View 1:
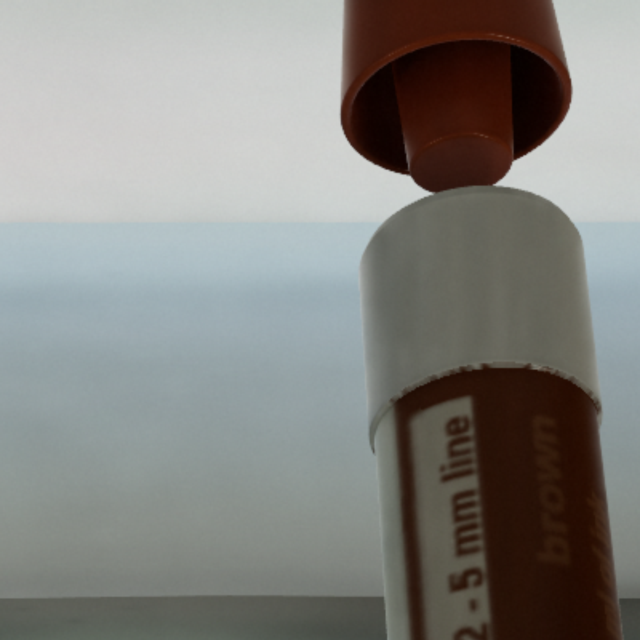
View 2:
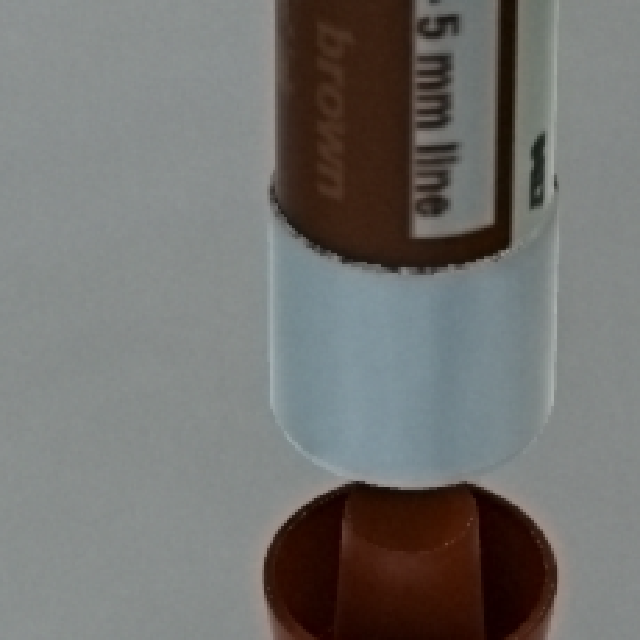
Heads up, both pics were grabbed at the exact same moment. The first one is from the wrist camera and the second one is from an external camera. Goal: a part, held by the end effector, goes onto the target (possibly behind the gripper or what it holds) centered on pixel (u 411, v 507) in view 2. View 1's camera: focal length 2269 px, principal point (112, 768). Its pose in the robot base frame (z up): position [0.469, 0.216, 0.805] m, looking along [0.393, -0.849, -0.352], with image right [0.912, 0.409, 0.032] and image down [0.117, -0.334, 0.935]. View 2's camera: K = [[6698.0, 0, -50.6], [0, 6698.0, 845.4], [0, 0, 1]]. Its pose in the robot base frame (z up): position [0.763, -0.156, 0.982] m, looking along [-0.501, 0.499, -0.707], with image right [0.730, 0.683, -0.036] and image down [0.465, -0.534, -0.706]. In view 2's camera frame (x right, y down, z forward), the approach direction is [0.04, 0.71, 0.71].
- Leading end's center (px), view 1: (469, 253)
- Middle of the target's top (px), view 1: (461, 166)
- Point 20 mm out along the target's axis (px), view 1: (484, 383)
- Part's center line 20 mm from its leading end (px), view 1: (489, 467)
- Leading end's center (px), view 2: (411, 408)
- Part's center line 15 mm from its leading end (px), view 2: (414, 211)
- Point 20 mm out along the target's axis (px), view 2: (415, 265)
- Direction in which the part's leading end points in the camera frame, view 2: [0.03, 0.76, 0.65]
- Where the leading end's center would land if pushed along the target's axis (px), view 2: (409, 506)
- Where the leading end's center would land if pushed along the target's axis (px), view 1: (460, 166)
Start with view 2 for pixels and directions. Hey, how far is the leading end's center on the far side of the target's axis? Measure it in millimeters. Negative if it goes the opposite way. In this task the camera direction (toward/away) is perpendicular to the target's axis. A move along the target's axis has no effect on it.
0.1
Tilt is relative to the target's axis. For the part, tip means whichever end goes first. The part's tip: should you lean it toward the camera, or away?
away
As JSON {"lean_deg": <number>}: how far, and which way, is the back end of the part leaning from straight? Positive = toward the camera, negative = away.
{"lean_deg": -5}
